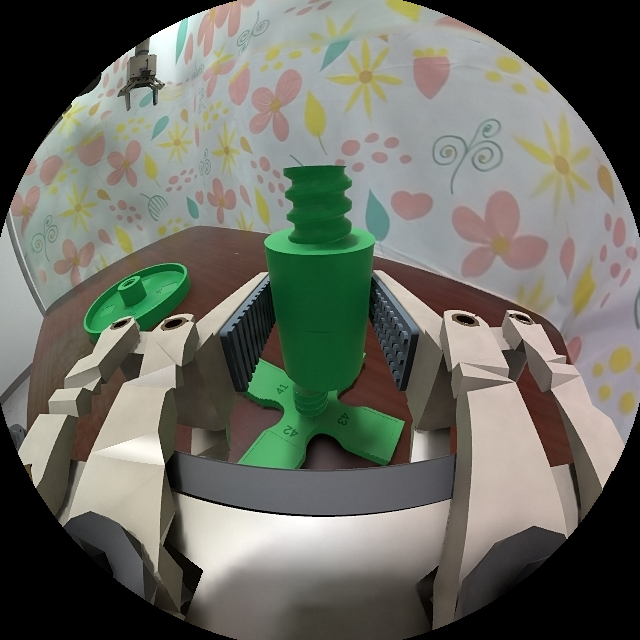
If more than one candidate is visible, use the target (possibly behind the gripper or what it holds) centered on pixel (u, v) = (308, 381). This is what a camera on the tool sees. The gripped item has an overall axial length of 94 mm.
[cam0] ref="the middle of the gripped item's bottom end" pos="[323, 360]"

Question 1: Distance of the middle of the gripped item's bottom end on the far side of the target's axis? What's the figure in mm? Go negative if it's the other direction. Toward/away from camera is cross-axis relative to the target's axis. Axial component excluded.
-2.7
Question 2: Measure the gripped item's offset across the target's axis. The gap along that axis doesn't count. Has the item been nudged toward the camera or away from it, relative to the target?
Toward it
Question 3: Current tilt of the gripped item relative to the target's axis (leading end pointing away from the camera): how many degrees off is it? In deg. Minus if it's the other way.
-1.6
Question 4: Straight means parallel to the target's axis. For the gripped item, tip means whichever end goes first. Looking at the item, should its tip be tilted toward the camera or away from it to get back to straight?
away
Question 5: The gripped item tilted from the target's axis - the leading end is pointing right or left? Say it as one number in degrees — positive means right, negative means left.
+0.8
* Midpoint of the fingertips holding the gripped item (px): [321, 292]
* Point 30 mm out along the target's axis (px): [306, 348]
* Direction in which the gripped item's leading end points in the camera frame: [0.03, 0.80, 0.60]
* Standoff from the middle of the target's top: 22.9 mm
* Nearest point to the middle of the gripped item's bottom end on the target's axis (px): [306, 357]
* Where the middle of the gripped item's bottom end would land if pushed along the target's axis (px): [323, 384]
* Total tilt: 1.8°
